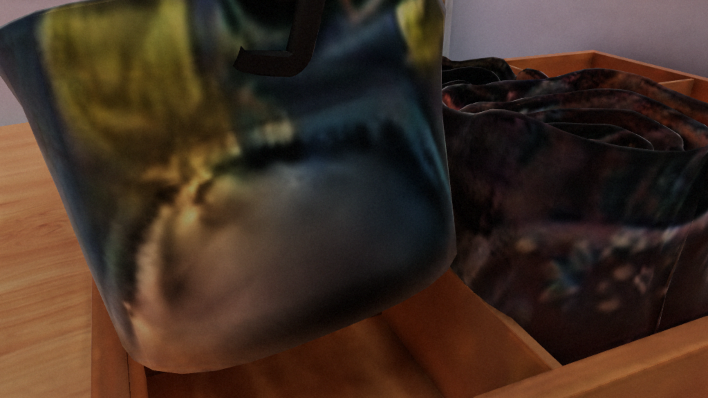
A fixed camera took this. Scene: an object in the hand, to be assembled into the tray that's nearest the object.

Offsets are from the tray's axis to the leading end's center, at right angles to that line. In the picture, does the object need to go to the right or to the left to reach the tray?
It needs to go to the right.
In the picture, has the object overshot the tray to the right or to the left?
It has overshot to the left.
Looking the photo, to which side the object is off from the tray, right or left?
Left
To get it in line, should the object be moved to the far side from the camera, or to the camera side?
To the camera side, 10.8 mm.
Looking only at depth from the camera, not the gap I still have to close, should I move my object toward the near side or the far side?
Toward the near side.
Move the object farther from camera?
No
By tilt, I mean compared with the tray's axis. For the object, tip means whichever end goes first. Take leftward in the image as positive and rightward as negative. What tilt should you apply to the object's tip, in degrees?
10°
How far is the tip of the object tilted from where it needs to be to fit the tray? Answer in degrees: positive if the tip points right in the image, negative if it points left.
+10°
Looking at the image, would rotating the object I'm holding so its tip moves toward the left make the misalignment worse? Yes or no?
No
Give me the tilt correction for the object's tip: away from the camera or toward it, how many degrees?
Away from the camera, 3°
